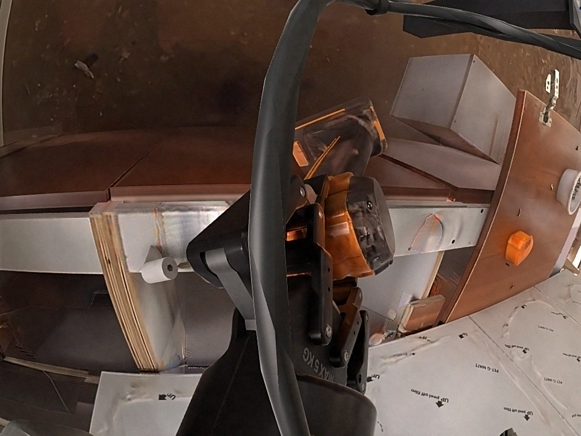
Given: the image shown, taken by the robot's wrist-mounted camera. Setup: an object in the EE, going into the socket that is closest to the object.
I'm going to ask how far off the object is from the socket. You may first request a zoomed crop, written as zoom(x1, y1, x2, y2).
zoom(110, 200, 210, 300)
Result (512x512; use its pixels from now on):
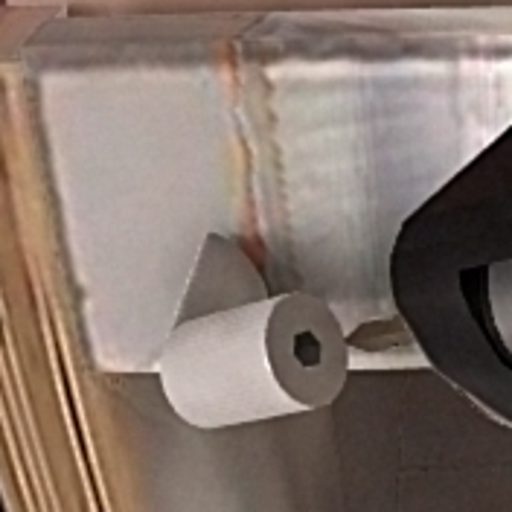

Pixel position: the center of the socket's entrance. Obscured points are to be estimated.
[307, 349]

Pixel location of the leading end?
[347, 340]

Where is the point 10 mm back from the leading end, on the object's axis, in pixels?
[379, 333]

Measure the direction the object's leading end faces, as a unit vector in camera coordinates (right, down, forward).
[-0.86, 0.25, 0.44]

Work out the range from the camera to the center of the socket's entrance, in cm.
27.5 cm

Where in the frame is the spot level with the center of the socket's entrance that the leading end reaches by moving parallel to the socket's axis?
[336, 343]

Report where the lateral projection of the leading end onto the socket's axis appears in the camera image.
[318, 347]

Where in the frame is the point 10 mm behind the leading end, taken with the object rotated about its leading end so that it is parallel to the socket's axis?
[383, 332]

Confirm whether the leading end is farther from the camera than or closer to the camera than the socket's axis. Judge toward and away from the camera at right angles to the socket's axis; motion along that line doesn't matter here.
Farther

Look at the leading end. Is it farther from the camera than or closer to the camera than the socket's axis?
Farther

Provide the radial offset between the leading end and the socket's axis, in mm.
8
